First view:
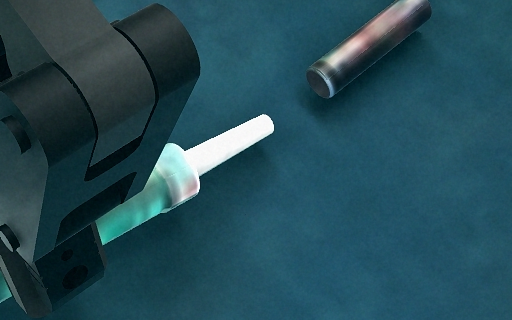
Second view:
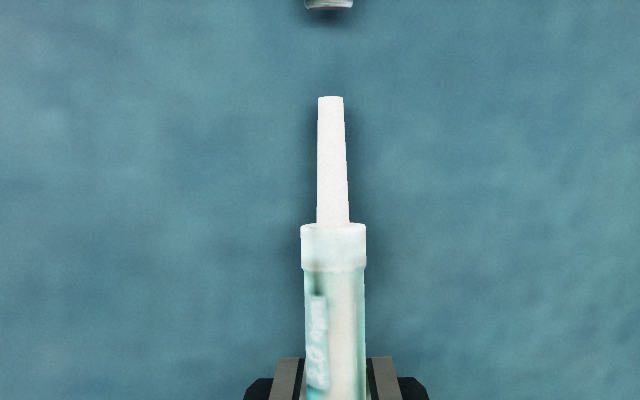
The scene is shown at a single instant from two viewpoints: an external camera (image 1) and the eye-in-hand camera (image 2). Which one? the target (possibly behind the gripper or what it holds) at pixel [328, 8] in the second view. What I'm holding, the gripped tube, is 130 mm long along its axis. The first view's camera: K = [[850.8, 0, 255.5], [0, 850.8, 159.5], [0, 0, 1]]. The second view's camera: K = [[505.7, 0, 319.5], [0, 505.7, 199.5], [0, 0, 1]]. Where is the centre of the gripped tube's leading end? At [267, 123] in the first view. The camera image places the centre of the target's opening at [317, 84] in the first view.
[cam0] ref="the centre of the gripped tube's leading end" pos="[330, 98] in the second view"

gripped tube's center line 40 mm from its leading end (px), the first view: [153, 184]
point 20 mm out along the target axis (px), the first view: [267, 123]
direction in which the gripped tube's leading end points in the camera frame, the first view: [0.75, -0.42, 0.52]
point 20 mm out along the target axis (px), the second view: [329, 96]
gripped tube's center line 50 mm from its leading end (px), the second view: [334, 302]
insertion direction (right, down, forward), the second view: [-0.02, -0.96, -0.29]
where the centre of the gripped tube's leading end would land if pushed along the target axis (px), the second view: [329, 8]
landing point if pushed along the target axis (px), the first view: [318, 84]
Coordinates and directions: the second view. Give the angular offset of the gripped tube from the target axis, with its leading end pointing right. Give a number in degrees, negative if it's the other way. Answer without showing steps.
0
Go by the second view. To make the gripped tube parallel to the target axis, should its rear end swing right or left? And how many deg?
0°
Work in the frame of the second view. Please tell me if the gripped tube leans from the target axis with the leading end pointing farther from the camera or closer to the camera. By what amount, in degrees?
farther, 14°
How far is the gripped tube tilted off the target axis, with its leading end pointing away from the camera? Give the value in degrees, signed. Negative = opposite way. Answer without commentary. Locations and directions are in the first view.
12
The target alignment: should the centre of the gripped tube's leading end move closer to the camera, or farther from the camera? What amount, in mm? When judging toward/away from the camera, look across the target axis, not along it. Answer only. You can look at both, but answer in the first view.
farther, 0.3 mm
